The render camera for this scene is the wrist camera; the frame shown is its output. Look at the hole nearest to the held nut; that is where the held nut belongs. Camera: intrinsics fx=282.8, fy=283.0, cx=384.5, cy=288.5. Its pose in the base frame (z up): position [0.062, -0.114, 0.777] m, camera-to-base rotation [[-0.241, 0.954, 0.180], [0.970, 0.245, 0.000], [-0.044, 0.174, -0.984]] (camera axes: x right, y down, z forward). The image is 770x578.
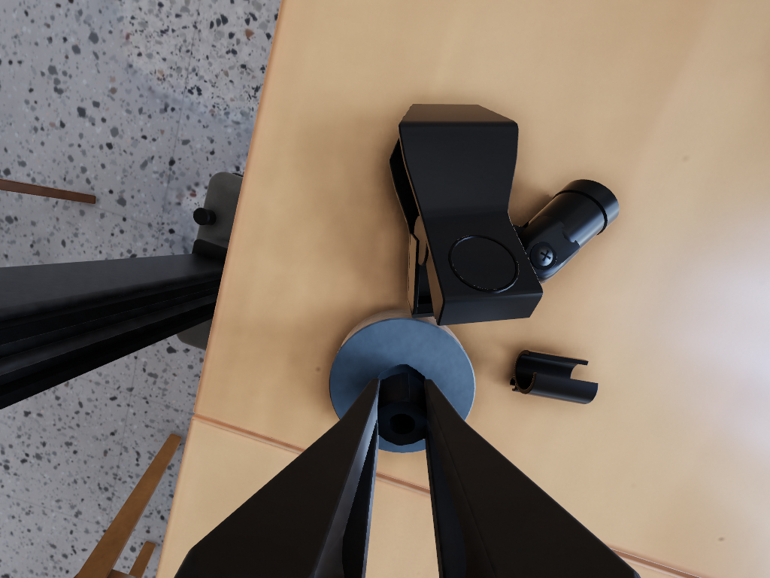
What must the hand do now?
Tilt the held nut's tail end 10° toward the viewer, pivoting on its leading end. Move the held nut 1.9 mm away from the viewer. Then slide it straight in.
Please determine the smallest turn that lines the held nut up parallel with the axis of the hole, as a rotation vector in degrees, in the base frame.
[2, -10, 0]
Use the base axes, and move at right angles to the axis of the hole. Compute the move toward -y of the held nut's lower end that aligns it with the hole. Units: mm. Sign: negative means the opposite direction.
-0.4
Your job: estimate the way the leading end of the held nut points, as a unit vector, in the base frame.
[-0.17, -0.03, -0.99]
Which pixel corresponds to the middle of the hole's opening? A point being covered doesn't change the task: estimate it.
(401, 389)
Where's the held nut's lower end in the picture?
(401, 393)
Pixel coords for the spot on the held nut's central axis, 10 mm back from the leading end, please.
(401, 411)
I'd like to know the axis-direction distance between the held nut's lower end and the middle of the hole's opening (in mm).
6.7
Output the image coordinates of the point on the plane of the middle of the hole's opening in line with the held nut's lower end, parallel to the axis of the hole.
(401, 385)
